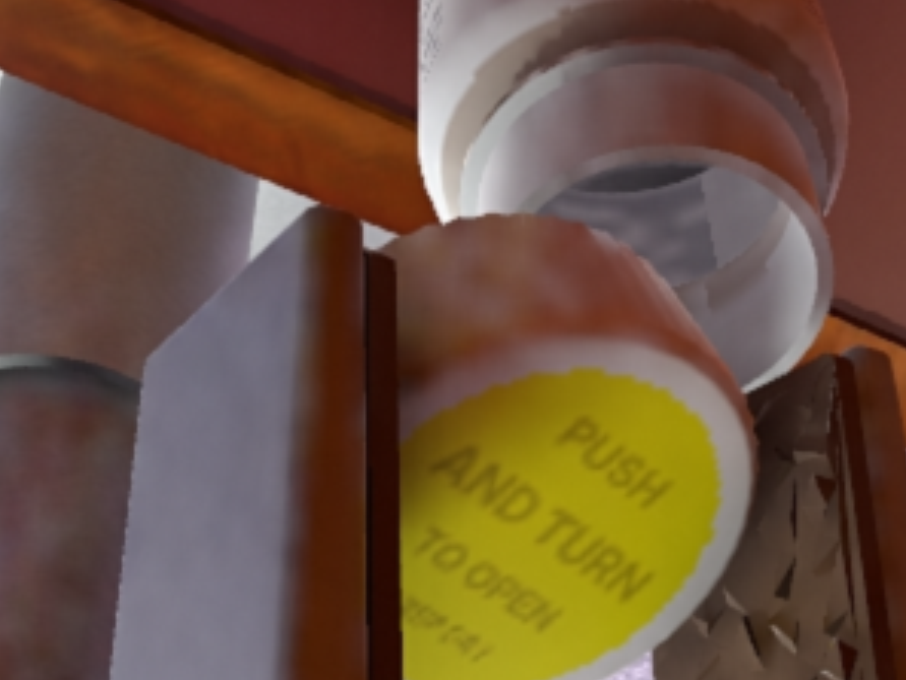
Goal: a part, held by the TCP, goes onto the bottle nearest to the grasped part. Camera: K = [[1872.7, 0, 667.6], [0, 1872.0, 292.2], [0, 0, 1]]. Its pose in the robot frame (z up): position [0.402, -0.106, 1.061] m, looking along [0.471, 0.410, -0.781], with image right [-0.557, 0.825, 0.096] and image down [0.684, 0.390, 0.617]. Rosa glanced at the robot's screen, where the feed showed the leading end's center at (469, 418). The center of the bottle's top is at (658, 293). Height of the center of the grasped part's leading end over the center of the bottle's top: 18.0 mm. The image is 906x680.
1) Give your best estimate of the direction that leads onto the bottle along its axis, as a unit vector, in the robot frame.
[0.00, 0.00, -1.00]

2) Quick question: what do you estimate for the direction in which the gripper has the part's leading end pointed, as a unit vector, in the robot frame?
[0.20, -0.21, -0.96]

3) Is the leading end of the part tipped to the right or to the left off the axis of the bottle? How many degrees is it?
left, 17°

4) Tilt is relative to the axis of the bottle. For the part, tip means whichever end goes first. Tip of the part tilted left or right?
Left

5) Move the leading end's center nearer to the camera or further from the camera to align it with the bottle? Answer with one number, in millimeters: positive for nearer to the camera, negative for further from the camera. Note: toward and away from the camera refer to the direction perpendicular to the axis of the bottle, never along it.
-3.4

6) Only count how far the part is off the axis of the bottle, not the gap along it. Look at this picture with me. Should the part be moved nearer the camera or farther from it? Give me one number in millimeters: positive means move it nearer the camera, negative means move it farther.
-3.4 mm

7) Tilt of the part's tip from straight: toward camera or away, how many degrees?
Away, 2°

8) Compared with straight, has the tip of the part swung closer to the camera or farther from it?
farther

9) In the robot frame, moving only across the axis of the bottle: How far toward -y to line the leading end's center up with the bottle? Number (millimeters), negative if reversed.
-15.3

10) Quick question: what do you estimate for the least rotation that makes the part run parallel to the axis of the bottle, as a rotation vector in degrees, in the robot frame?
[12, 12, 0]
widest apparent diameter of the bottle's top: 355 px
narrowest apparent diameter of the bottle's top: 277 px
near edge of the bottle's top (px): (651, 144)
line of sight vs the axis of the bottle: 39°
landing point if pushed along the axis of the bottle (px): (466, 278)
